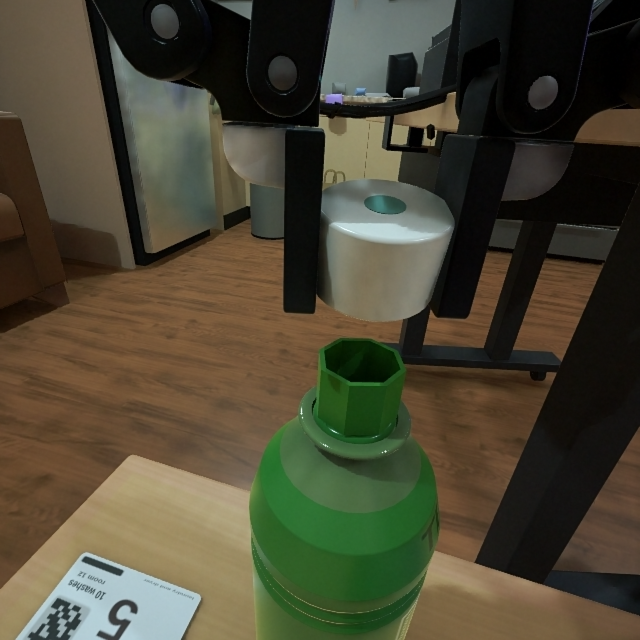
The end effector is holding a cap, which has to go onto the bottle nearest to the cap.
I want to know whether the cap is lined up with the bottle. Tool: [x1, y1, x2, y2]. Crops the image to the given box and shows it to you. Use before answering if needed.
[210, 130, 520, 440]
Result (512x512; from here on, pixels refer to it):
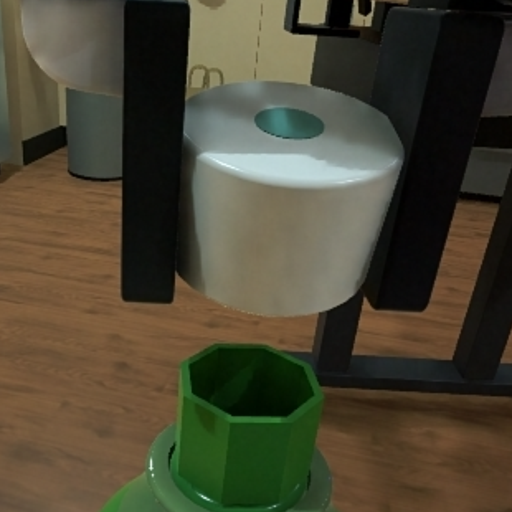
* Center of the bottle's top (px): (249, 379)
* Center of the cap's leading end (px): (265, 253)
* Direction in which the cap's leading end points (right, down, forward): [-0.06, 0.75, 0.66]
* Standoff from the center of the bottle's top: 23 mm
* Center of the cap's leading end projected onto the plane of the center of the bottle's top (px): (249, 378)
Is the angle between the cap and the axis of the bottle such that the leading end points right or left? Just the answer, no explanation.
Left
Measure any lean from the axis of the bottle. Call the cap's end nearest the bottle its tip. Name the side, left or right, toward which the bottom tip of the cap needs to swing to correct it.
right
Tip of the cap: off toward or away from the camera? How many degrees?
Away, 13°
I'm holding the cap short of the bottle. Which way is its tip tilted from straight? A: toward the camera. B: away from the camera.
B
